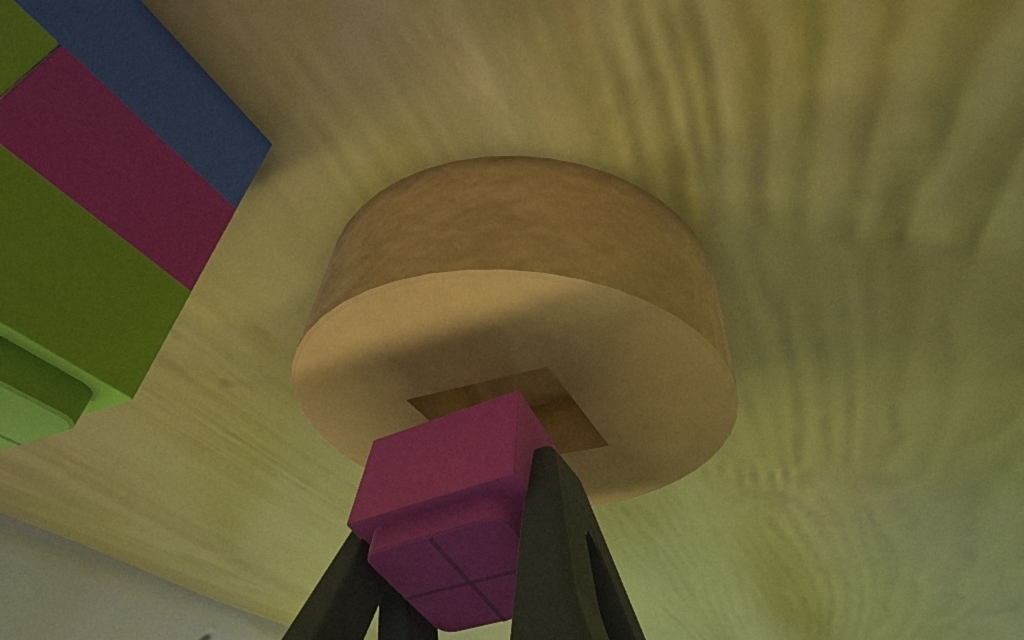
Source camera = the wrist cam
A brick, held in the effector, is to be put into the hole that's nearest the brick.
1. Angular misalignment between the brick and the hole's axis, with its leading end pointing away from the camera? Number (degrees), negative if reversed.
15
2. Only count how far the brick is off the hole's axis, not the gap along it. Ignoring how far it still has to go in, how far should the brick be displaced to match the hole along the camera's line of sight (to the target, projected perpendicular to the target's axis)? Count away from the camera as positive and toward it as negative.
+2.3 mm
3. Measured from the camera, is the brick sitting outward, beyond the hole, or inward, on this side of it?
Inward
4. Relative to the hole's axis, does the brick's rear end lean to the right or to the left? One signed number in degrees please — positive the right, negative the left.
0
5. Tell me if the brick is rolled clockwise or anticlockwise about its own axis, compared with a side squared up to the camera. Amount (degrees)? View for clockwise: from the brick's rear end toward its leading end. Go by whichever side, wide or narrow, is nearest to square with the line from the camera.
33° anticlockwise
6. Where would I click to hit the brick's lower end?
(483, 469)
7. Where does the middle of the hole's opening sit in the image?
(511, 423)
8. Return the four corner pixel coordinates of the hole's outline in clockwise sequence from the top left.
(405, 399), (548, 366), (609, 445), (482, 467)
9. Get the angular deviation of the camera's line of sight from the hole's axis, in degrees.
60
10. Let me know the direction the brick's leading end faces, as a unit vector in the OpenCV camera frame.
[0.05, -0.57, 0.82]
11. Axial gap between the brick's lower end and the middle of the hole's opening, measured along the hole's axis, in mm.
12.3 mm
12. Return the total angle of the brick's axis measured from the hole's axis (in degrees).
15
